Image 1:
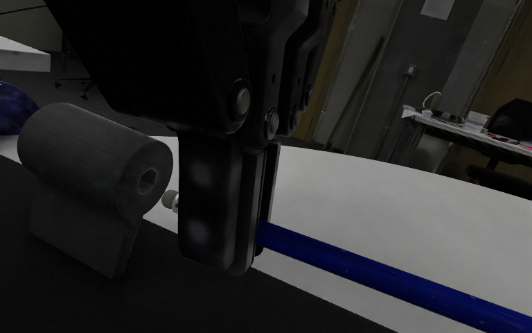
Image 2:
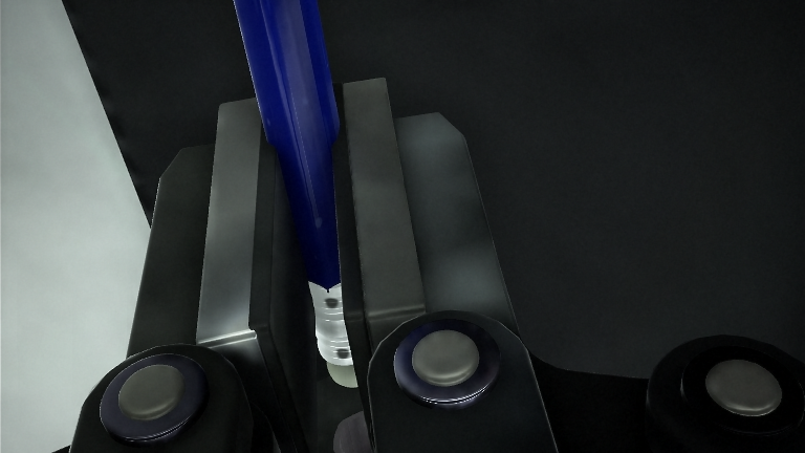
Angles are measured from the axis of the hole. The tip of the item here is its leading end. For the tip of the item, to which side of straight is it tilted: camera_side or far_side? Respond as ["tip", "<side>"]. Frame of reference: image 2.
["tip", "far_side"]
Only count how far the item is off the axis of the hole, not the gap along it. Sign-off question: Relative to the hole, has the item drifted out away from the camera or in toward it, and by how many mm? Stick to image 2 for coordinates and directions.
Out away from the camera, 3.3 mm
